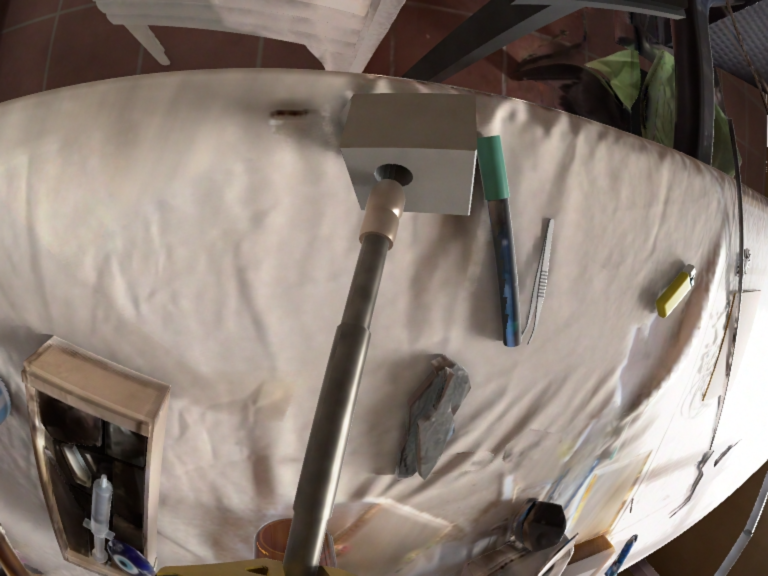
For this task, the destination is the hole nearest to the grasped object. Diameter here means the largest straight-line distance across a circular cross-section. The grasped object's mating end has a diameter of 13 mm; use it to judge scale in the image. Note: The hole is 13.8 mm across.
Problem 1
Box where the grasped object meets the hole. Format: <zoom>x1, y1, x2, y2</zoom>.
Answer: <zoom>240, 120, 450, 330</zoom>
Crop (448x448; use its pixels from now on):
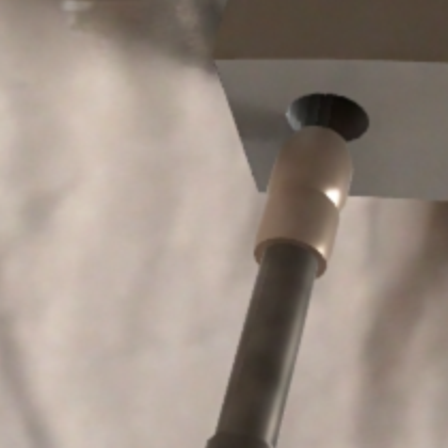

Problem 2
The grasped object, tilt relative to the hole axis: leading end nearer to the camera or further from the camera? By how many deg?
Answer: Further, 7 degrees

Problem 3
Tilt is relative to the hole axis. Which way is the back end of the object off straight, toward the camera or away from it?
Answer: Toward the camera, by 7°.

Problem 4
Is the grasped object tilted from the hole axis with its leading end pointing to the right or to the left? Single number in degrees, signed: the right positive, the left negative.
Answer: 4

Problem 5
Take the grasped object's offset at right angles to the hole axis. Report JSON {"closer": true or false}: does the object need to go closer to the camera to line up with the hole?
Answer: {"closer": true}

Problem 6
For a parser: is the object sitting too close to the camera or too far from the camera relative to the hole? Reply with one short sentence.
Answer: It is too far from the camera.
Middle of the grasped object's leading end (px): [320, 141]
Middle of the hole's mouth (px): [327, 119]
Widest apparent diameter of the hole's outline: 83 px
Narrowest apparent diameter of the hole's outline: 49 px
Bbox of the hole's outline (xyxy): [286, 92, 369, 143]
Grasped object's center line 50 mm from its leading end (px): [255, 400]
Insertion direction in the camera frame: [0.13, -0.93, 0.34]
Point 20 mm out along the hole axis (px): [313, 220]
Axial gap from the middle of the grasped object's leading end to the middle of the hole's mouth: 1 mm
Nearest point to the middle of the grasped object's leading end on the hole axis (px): [327, 123]
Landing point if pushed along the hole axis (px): [320, 137]
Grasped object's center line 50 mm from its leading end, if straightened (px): [279, 420]
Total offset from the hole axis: 6 mm
